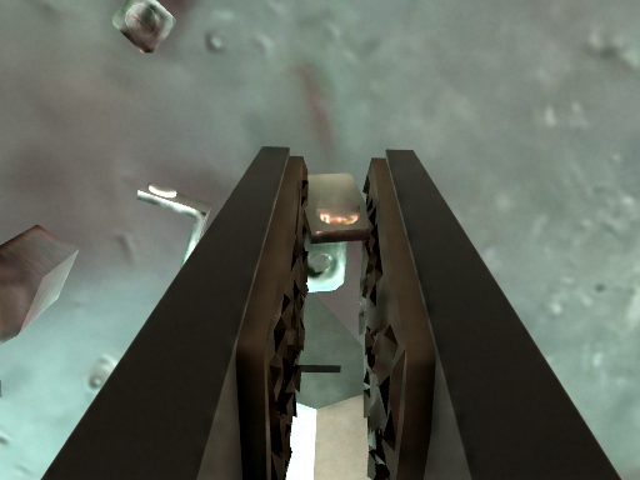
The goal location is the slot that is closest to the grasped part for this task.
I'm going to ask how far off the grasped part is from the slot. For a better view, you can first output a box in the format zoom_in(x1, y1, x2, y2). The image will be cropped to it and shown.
zoom_in(140, 100, 490, 450)
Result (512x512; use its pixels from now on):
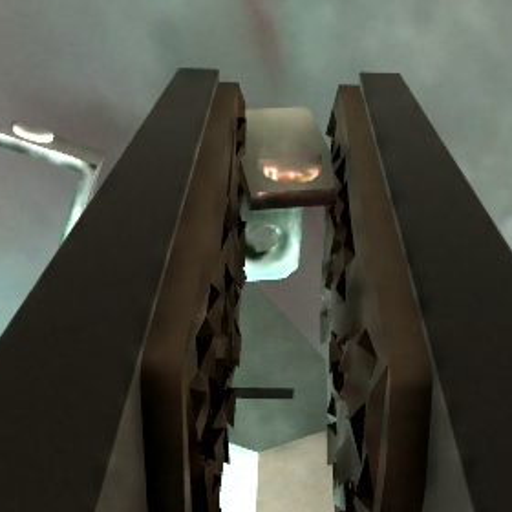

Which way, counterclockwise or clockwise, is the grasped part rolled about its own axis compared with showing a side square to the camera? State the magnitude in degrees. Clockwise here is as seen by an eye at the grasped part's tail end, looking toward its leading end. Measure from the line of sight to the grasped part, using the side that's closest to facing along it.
13 deg counterclockwise

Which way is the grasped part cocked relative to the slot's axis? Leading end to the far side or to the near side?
Far side

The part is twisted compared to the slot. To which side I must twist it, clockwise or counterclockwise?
Clockwise

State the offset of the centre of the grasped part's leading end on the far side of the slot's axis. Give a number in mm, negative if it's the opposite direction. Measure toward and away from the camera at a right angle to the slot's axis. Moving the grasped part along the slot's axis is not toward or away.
+3.4

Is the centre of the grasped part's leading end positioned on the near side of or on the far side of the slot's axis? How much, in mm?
3.4 mm to the far side

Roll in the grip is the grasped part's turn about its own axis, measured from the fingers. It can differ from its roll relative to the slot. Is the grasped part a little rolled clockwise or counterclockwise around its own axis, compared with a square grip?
Counterclockwise
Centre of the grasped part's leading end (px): (258, 274)
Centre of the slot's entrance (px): (254, 393)
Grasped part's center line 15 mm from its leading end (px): (265, 170)
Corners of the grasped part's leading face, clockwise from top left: (219, 272), (293, 266), (296, 276), (222, 283)
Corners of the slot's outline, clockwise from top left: (214, 387), (293, 388), (295, 399), (214, 397)
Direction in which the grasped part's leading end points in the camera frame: [-0.06, 0.80, 0.59]
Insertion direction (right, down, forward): [-0.04, 0.96, 0.29]
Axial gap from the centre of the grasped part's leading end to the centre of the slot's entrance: 13.9 mm
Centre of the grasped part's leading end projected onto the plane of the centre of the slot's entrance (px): (253, 379)
